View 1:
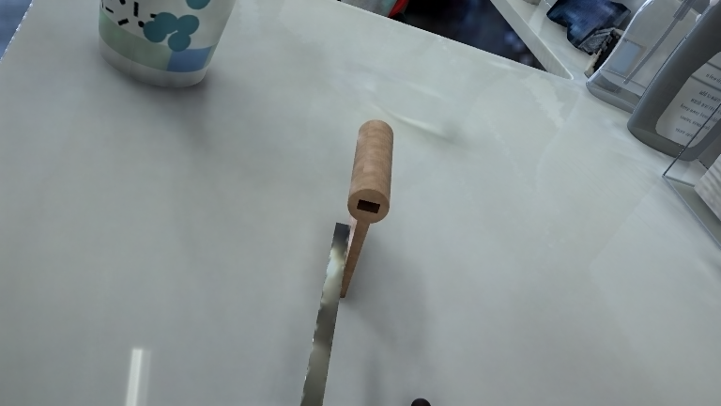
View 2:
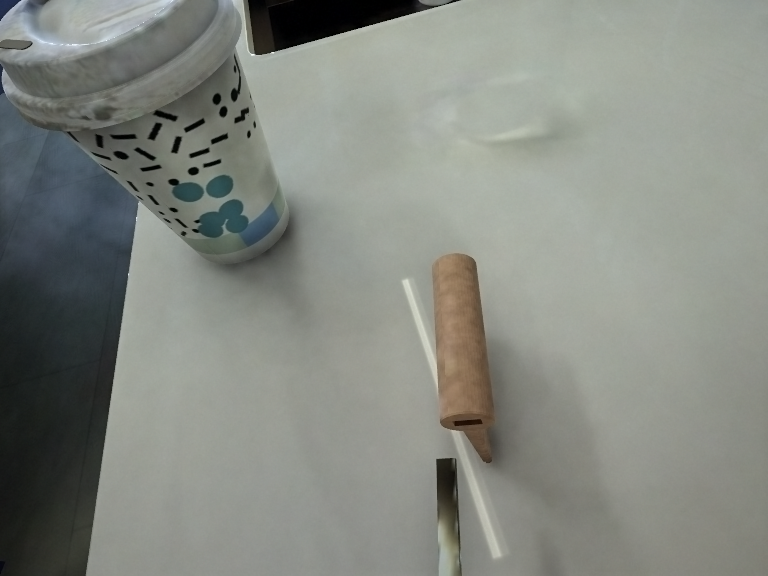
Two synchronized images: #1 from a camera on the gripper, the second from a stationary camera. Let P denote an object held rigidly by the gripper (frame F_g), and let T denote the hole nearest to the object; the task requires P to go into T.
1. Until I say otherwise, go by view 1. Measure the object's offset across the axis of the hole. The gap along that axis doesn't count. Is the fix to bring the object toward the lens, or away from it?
Toward the lens, 5 mm.
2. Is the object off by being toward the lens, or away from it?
Away from the lens, 5 mm.
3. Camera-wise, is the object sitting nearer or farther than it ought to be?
farther
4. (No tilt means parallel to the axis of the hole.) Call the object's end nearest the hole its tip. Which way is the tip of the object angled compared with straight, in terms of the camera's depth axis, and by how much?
Away from the camera, 2°
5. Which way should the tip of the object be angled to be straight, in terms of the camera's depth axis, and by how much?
Toward the camera, 2°
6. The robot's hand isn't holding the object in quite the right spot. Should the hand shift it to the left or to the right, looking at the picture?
It should shift it to the right.
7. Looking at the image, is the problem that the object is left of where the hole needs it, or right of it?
It's left of it.
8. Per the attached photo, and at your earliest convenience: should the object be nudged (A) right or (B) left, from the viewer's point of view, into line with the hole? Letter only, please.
A
